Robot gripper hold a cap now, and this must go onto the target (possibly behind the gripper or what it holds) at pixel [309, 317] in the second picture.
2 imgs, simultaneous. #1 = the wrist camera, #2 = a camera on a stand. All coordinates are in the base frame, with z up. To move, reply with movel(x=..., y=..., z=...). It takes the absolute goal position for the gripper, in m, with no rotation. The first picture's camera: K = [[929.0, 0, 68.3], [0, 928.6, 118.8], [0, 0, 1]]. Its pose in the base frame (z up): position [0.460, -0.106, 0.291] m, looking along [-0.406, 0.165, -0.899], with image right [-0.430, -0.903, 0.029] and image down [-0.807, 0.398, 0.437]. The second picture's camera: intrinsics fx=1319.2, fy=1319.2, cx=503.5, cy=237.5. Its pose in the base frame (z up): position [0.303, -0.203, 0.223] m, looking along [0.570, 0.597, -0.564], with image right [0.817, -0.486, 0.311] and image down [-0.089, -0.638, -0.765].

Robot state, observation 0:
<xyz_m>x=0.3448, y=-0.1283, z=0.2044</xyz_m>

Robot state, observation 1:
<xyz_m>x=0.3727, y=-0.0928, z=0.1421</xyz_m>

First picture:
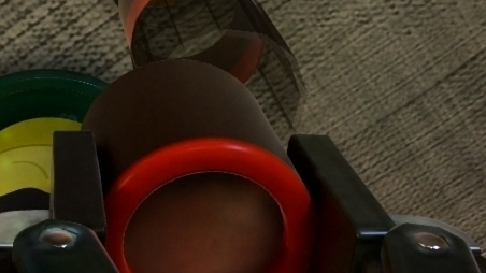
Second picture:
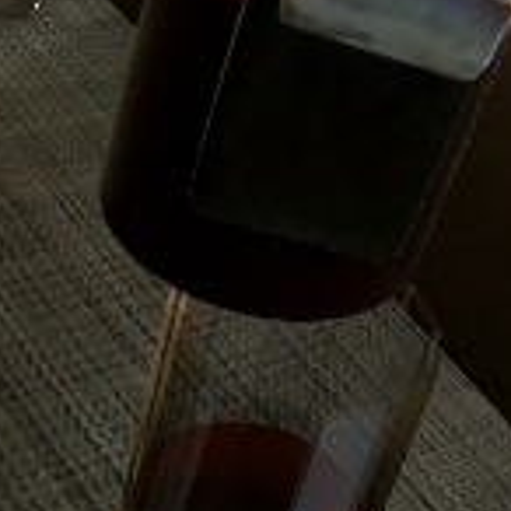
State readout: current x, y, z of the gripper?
x=0.3727, y=-0.0928, z=0.1421

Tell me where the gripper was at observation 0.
x=0.3448, y=-0.1283, z=0.2044

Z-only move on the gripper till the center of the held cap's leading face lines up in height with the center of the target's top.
movel(x=0.3727, y=-0.0928, z=0.1369)
